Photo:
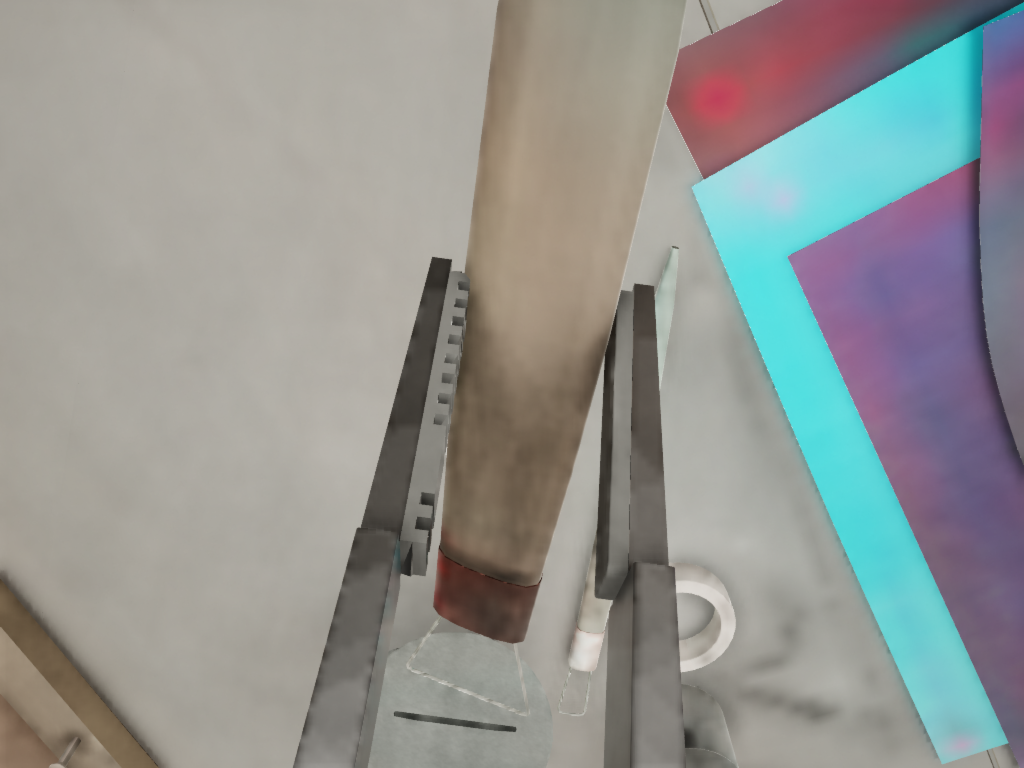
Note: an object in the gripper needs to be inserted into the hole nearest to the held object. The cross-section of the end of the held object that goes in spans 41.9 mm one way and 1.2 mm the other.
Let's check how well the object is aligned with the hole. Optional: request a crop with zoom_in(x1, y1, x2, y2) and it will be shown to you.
zoom_in(240, 248, 760, 768)
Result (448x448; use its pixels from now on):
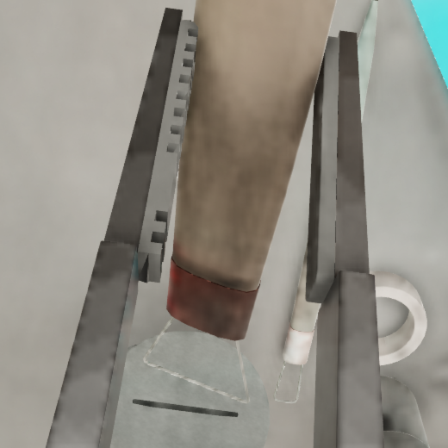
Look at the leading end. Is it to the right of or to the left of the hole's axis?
right
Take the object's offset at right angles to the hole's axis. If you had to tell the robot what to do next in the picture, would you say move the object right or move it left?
I'd say move it left.
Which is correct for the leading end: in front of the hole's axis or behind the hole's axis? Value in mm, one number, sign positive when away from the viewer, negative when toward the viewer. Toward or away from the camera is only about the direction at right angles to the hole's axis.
-4.3
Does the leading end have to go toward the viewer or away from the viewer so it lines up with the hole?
away
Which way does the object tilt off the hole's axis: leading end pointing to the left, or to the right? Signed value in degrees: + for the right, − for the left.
0.0
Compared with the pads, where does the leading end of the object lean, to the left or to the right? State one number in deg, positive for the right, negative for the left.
-0.8
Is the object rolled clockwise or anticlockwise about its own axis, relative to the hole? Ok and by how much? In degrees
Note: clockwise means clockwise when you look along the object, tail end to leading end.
clockwise, 15.0 degrees
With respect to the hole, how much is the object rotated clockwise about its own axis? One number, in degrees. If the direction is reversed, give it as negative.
15.0
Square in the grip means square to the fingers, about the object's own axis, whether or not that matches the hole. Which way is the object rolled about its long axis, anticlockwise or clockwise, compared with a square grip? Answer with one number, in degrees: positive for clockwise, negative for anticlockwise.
14.9
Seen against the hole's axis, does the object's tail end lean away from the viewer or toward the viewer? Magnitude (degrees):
toward, 0.5 degrees
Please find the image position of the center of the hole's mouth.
[185, 408]
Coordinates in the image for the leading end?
[195, 382]
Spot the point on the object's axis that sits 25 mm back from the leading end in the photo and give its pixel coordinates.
[201, 351]
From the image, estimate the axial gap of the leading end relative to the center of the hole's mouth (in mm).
34.0 mm
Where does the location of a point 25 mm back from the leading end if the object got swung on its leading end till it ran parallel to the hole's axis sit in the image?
[201, 351]
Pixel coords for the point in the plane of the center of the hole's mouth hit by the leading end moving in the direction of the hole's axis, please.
[188, 419]
